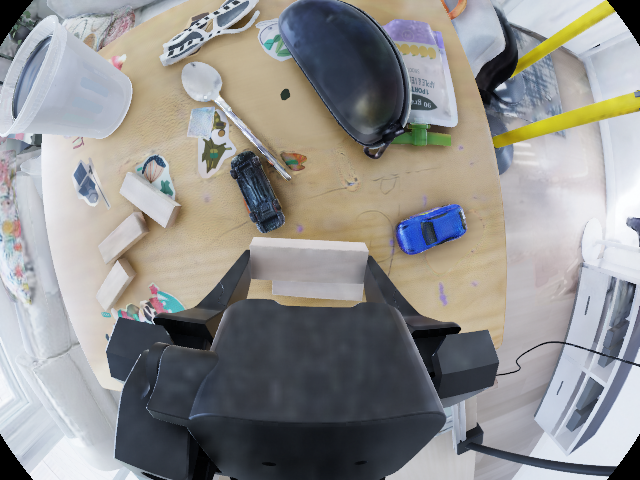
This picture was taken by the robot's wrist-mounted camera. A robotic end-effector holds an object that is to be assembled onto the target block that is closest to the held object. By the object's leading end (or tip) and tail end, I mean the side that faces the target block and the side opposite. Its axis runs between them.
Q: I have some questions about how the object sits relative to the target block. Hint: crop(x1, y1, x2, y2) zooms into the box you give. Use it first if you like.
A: crop(200, 140, 400, 340)
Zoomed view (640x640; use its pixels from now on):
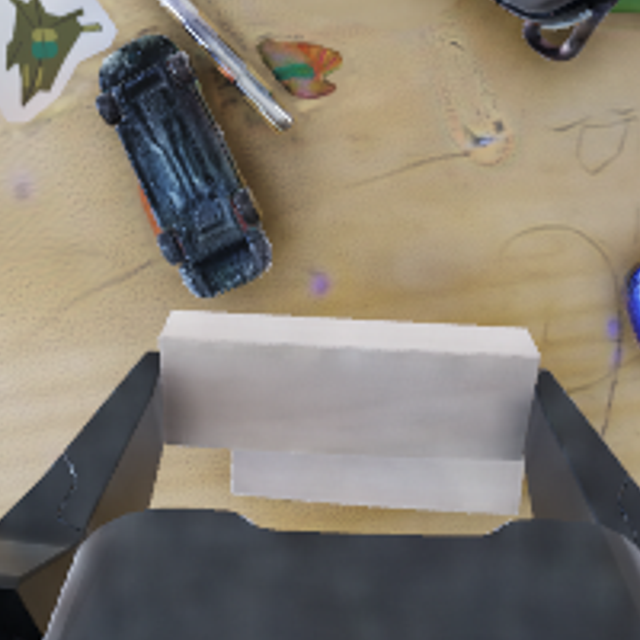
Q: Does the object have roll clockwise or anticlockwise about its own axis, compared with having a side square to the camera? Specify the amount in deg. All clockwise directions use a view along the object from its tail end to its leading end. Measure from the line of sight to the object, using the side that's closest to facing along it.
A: Clockwise, 5°
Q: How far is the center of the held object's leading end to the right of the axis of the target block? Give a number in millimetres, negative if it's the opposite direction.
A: -6
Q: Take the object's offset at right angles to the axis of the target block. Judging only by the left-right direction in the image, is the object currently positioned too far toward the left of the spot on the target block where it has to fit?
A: Yes
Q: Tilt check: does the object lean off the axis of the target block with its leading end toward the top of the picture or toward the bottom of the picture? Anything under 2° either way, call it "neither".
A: Up
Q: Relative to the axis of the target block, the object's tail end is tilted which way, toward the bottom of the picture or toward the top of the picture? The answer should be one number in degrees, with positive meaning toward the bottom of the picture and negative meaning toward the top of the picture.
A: 15
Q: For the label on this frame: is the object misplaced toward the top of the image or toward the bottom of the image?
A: Top
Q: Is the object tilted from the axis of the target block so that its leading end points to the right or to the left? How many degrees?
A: Left, 4°
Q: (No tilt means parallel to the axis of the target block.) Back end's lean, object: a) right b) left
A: a
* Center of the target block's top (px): (378, 463)
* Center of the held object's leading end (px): (347, 371)
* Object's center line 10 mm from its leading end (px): (347, 393)
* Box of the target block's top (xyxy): [229, 403, 531, 517]
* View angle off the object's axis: 27°
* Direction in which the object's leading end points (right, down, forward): [-0.05, -0.39, 0.92]
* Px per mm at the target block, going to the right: 3.9
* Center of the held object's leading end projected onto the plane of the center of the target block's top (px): (353, 350)
